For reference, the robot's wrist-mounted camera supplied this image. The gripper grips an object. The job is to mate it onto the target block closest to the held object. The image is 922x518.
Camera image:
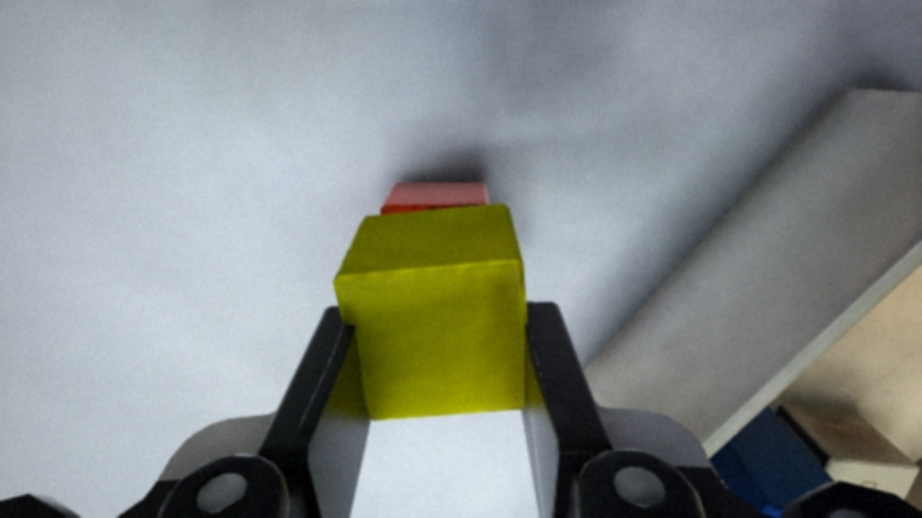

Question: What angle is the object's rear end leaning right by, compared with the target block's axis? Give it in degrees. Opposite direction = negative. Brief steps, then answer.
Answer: Leading end at x=443, y=273
20 mm back along its center line: x=439, y=324
If it were straight, that would be at x=439, y=315
The difference has a component of 1.7 px right
At about 5.56 px/mm, that's 1.7 / 5.56 = 0.3 mm
Its rear end leans asin(0.3 / 20) = 1° that way, so its leading end points left
Answer: 1
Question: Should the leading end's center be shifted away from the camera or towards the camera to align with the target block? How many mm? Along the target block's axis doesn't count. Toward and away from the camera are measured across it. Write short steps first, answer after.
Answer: Leading end at x=443, y=273, target block at x=435, y=257
Gap along the axis ≈ 29.1 mm
Pushed straight on, it lands at x=447, y=232
Its miss has a component of 26.4 px towards the camera
Scale that way ≈ 3.5 px/mm
Offset = 26.4 / 3.5 = 7.5 mm
Answer: away, 7.5 mm
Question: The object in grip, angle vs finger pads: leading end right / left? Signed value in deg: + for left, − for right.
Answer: 0
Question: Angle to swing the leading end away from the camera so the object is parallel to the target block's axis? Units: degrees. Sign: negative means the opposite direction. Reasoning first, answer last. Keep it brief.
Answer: Leading end at x=443, y=273
20 mm back along its center line: x=439, y=324
If it were straight, that would be at x=439, y=315
The difference has a component of 8.3 px away from the camera
At about 4.96 px/mm, that's 8.3 / 4.96 = 1.7 mm
Its rear end leans asin(1.7 / 20) = 5° that way, so its leading end points towards the camera
Answer: 5
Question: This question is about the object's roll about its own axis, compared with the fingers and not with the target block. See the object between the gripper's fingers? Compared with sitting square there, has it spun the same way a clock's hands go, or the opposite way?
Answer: It has spun the opposite way to a clock's hands, by 4°.
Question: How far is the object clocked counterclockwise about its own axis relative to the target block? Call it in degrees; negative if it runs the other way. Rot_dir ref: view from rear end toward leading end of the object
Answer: 6
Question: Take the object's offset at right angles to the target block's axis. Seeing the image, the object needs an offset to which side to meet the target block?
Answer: The left
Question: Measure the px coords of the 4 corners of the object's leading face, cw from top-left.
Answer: x=361, y=215, x=509, y=201, x=517, y=326, x=385, y=337
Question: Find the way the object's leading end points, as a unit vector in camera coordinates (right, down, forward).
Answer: [0.00, -0.43, 0.90]
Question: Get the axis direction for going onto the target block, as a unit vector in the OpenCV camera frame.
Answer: [0.01, -0.35, 0.94]
